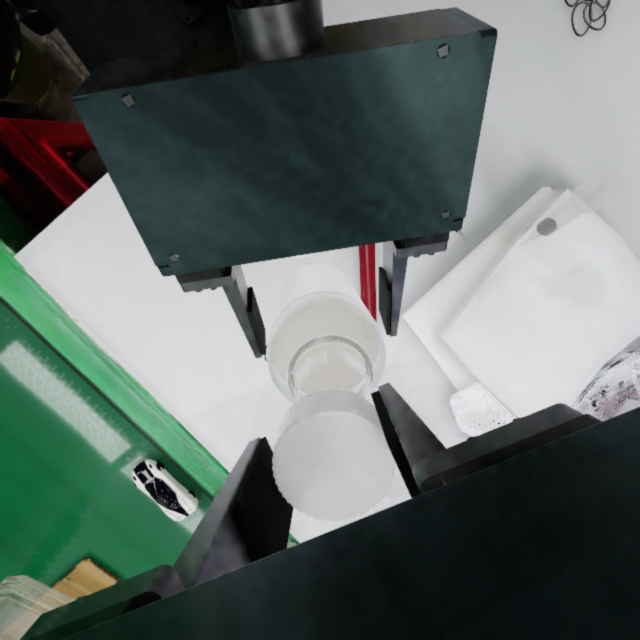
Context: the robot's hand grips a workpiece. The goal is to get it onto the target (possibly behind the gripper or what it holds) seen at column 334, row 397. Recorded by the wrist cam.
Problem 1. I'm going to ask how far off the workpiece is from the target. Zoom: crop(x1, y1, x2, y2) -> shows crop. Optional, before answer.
crop(220, 320, 410, 510)
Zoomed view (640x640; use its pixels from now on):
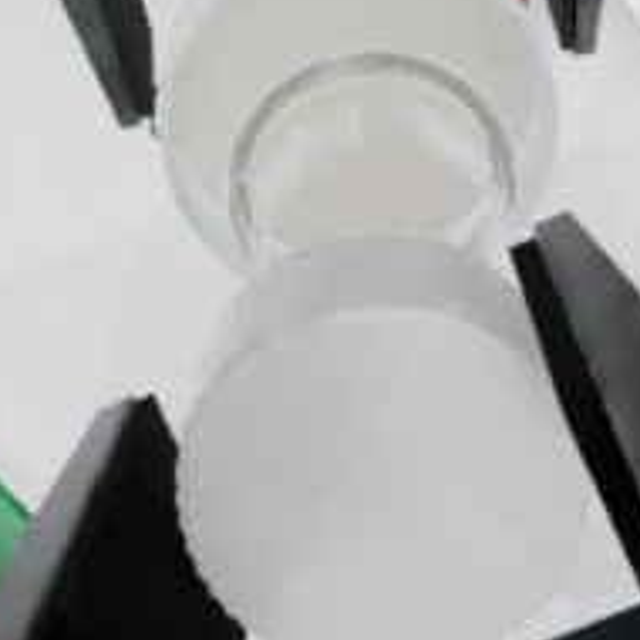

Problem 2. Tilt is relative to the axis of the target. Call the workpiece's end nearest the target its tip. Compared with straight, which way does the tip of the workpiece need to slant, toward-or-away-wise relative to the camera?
Toward the camera

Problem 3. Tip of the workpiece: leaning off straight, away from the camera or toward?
Away

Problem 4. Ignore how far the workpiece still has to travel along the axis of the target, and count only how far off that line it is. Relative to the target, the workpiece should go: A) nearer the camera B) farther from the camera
A

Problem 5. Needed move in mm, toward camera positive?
1.4 mm

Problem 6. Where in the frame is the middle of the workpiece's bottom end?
(378, 402)

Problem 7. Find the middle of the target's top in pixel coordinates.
(384, 261)

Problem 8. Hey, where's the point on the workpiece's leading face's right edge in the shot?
(561, 375)

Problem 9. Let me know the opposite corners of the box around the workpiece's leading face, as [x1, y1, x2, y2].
[194, 226, 562, 571]

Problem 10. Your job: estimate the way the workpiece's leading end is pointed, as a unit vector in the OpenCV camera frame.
[0.00, -0.16, 0.99]

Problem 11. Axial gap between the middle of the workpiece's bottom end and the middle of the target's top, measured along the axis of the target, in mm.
28.2 mm

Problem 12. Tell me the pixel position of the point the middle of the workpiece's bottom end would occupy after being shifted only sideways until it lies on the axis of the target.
(407, 385)

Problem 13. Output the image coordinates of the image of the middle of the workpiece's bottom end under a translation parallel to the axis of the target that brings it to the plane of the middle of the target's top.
(360, 276)

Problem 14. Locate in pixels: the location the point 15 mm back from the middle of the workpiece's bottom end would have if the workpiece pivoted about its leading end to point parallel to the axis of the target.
(391, 491)
